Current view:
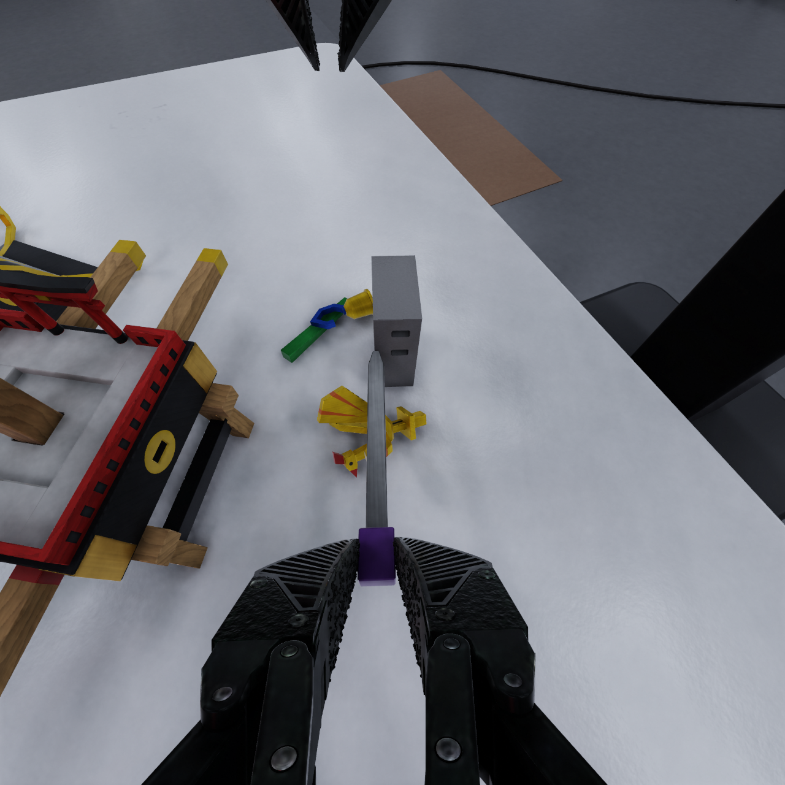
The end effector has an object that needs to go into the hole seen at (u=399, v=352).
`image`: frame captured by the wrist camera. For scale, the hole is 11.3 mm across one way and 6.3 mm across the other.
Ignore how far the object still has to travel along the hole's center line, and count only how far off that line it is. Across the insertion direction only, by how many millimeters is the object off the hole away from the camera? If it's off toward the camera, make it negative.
-2.8 mm

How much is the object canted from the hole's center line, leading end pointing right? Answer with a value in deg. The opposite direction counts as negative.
1

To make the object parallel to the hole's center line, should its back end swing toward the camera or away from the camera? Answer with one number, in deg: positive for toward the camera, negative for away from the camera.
-9

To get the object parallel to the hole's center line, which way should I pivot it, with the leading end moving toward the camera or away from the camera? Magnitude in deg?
Toward, 9°
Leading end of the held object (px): [376, 352]
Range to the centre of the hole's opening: 25.0 cm
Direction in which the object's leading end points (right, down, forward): [-0.03, -0.78, 0.63]
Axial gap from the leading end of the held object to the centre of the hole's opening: 1.2 mm
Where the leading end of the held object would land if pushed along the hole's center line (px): [376, 351]
